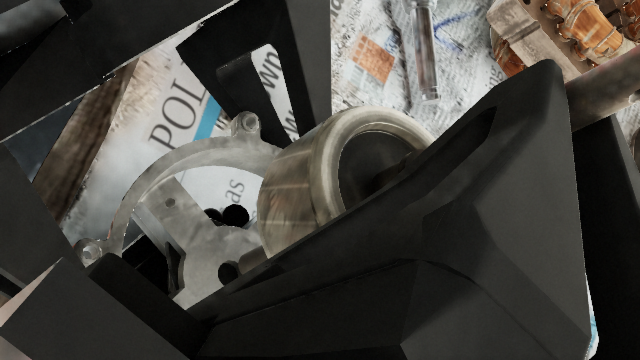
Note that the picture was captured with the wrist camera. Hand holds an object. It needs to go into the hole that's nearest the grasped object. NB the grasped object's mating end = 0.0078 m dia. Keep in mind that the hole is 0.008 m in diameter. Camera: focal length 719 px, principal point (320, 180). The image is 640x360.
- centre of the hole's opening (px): (230, 274)
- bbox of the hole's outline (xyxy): [218, 260, 243, 287]
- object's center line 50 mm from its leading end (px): (351, 215)
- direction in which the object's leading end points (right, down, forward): [-0.57, 0.34, 0.75]
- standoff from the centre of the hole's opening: 6 mm
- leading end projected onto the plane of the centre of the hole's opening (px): (241, 269)
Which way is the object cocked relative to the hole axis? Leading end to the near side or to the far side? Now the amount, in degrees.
near side, 7°
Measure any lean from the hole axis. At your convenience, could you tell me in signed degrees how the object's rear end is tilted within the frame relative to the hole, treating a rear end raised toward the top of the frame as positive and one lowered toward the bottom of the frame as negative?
+2°
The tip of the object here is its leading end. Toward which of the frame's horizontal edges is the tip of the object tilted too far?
Toward the bottom edge
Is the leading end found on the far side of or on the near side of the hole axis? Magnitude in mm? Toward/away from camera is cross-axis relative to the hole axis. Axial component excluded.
far side, 4 mm
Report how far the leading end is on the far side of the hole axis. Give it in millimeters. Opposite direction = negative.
4
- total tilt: 8°
